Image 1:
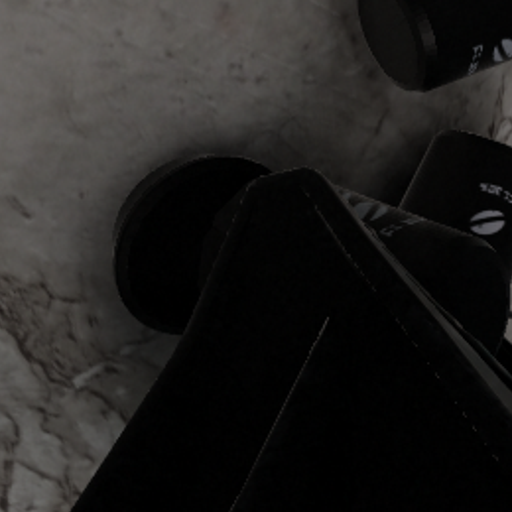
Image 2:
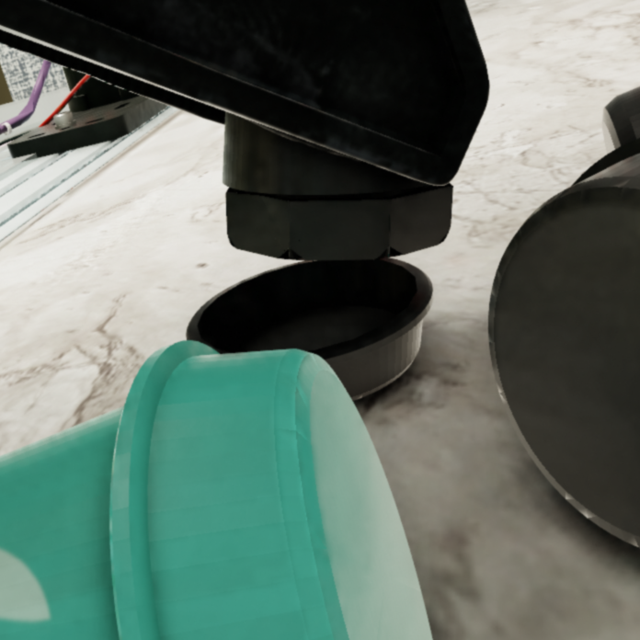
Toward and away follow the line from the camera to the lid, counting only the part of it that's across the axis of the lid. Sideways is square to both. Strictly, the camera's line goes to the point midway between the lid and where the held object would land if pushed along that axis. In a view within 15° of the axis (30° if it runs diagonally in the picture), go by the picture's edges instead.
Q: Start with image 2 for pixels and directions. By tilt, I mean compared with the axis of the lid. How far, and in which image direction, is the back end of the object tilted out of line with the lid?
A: 11° to the right

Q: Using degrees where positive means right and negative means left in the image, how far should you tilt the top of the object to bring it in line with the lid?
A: -11°

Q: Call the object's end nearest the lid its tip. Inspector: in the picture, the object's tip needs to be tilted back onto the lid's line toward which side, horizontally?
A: Right

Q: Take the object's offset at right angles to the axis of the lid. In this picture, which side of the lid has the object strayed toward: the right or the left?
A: It has strayed toward the right.

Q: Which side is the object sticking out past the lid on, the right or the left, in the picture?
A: right

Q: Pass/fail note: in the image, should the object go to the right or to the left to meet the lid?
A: To the left

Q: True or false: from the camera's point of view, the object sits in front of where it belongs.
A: True

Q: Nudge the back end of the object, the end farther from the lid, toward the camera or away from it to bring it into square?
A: Toward the camera
